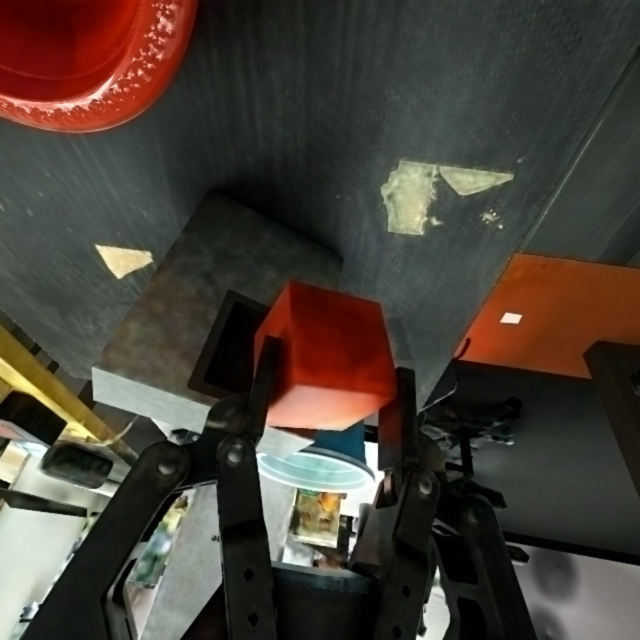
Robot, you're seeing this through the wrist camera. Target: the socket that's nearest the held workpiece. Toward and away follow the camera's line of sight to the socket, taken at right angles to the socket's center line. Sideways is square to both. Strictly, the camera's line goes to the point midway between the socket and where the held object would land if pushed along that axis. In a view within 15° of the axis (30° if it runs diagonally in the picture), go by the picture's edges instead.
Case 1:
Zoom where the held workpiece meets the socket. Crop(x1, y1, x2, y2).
crop(70, 180, 430, 540)
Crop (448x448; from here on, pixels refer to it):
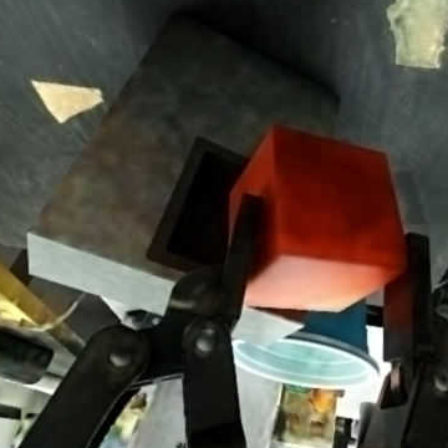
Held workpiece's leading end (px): (283, 251)
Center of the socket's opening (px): (244, 218)
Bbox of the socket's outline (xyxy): [163, 149, 306, 294]
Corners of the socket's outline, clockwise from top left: (205, 149), (306, 194), (287, 294), (163, 250)
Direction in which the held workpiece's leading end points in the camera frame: [-0.46, 0.52, 0.72]
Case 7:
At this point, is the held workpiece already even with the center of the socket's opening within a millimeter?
No
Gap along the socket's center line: 6.9 mm
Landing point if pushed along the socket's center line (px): (276, 257)
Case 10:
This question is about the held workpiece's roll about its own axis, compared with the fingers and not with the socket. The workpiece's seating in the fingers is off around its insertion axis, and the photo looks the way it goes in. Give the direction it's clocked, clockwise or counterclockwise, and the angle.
counterclockwise, 11°
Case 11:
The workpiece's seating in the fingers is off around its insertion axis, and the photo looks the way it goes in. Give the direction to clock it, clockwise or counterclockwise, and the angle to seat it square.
clockwise, 11°
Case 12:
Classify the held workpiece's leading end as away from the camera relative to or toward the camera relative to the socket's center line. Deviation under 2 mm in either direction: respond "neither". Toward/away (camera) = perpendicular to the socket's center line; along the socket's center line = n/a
Toward
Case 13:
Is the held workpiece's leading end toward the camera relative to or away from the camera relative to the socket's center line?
Toward
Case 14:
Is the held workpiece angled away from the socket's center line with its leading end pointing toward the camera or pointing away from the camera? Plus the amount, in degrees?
0 degrees
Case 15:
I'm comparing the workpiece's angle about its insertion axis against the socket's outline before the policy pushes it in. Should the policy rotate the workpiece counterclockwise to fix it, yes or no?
No.
